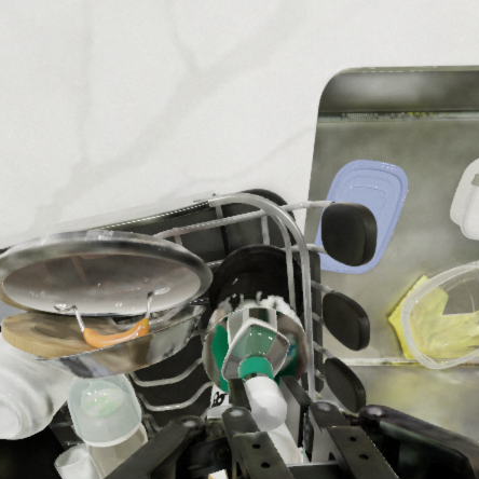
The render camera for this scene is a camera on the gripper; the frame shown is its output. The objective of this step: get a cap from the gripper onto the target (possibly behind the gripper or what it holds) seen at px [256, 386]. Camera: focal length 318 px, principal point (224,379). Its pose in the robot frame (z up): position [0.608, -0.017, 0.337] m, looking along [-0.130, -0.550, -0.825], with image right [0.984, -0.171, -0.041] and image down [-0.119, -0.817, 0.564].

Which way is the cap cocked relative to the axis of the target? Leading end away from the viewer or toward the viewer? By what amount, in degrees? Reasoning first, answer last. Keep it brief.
If it were straight, the cap would be seen about 37° from end-on
It's seen about 33° from end-on
Its rear end leans 37 - 33 = 4° toward the viewer, so its leading end points away from the viewer
=> 4° away
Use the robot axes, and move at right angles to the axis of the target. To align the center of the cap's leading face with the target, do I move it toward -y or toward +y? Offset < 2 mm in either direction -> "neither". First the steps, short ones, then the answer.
Move to the right ≈ -0.7 mm, along [1.00, -0.05, 0.00]
Move away from the viewer ≈ -1.4 mm, along [-0.05, -1.00, 0.00]
y: -0.7 × -0.05 + -1.4 × -1.0 = 1.4 mm
=> neither
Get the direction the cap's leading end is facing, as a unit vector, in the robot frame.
[-0.16, -0.08, -0.98]
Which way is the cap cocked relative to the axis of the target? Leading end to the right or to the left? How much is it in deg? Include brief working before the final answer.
Leading end at (258,395)
10 mm back along its center line: (262,405)
If it were straight, that would be at (259,407)
The difference has a component of 3.0 px to the right
At about 1.94 px/mm, that's 3.0 / 1.94 = 1.5 mm
Its rear end leans asin(1.5 / 10) = 9° that way, so its leading end points to the left
=> 9° left
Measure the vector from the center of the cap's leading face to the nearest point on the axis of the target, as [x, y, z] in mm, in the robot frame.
[-0.6, 1.5, 0.0]
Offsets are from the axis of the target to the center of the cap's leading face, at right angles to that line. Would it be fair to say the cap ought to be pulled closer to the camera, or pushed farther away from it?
pulled
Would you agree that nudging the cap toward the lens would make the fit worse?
No
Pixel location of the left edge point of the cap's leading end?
(237,398)
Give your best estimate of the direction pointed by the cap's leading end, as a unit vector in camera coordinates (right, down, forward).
[-0.10, -0.47, 0.88]
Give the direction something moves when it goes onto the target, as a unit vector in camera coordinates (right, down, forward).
[0.04, -0.56, 0.82]
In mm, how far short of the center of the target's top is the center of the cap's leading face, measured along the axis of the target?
6.5 mm
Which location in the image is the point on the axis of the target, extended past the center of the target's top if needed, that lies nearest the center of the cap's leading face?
(257,393)
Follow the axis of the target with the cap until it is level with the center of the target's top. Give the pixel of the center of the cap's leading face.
(258,388)
